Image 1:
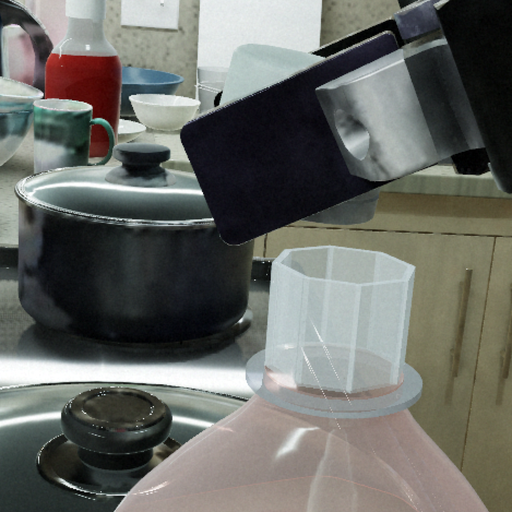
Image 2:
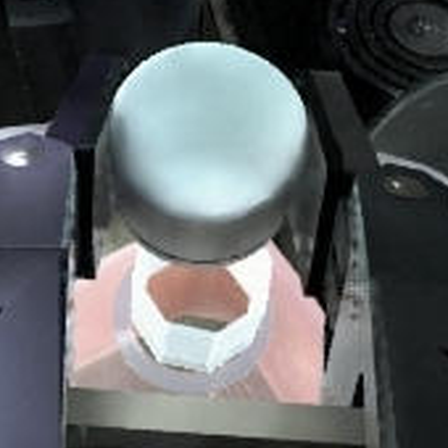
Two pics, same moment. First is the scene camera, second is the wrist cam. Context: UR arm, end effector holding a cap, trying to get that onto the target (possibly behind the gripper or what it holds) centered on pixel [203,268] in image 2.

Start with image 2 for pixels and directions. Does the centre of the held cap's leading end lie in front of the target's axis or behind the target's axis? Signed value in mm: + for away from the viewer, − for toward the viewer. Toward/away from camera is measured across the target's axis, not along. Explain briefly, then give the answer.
Image 2: lower end at (202, 182), target at (203, 268)
Image 1: lower end at (287, 195), target at (344, 263)
Let g be the gap along the axis, d the offset away from image 2's camera, and s the offset to the right in image 2
s ≈ -2.9 mm
In image 2 it looks 14.7 mm out along the axis: 0.4 g + 0.92 d + 0.03 s = 14.7
In image 1 it looks 11.0 mm out along the axis: 0.96 g + 0.04 d + 0.27 s = 11.0
Solving: g = 11.8 mm, d = 10.9 mm
=> 10.9
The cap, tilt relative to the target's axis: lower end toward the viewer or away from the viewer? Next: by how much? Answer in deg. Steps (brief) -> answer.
Lower end at (202, 182)
20 mm back along its center line: (208, 135)
If it were straight, that would be at (212, 116)
The difference has a component of 18.6 px toward the viewer
At about 5.33 px/mm, that's 18.6 / 5.33 = 3.5 mm
Its top leans asin(3.5 / 20) = 10° that way, so its lower end points away from the viewer
=> 10° away
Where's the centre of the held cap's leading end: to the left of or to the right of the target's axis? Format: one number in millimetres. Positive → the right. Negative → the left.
-2.9
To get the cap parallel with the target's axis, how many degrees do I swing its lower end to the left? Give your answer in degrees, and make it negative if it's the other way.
0
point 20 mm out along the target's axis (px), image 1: (355, 154)
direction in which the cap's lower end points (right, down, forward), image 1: [-0.25, 0.90, 0.34]
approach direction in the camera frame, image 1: [-0.09, 0.95, 0.31]
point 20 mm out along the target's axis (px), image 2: (213, 218)
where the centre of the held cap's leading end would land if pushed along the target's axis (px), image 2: (197, 213)
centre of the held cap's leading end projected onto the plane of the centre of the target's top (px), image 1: (281, 259)
